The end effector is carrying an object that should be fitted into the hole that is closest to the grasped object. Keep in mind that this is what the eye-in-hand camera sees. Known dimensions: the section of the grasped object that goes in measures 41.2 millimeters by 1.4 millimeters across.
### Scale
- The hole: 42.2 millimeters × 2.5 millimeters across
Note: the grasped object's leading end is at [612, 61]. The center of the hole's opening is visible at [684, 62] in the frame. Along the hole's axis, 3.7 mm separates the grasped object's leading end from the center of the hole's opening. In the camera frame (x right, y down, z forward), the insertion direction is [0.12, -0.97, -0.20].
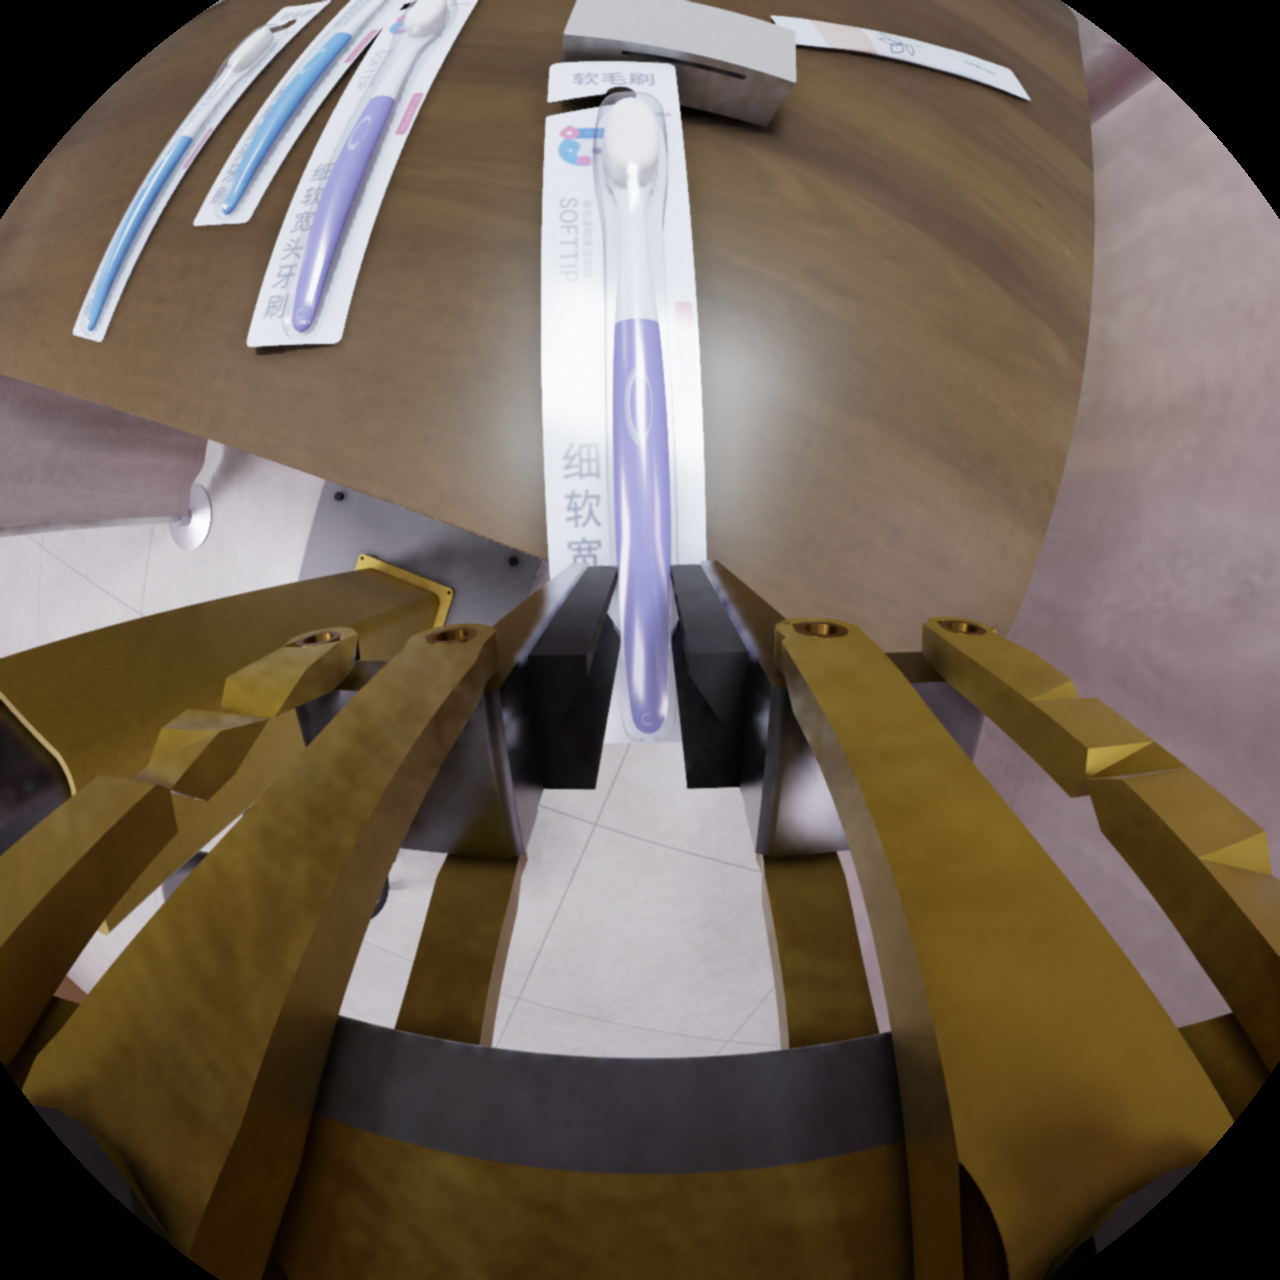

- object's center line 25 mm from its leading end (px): [613, 105]
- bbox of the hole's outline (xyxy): [621, 51, 745, 78]
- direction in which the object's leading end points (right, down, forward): [-0.04, -0.97, -0.23]
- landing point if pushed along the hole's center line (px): [613, 56]
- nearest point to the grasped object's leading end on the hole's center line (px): [683, 68]
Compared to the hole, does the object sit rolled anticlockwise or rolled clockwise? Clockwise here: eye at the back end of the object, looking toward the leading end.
anticlockwise
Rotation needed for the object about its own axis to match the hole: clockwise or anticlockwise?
clockwise
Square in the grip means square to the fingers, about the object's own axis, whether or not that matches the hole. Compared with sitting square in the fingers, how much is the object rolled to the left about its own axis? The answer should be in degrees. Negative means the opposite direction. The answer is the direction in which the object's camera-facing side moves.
-5.9
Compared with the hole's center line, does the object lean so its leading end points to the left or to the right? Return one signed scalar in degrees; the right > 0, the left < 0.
-9.0
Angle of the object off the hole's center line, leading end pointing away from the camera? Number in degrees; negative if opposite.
-0.5
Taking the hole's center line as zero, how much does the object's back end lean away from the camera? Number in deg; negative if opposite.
+0.5
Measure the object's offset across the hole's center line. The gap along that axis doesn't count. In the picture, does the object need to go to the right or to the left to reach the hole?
It needs to go to the right.
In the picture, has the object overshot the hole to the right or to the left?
It has overshot to the left.
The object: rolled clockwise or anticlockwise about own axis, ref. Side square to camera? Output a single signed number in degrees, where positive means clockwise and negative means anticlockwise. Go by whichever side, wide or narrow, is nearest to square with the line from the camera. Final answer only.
+3.2
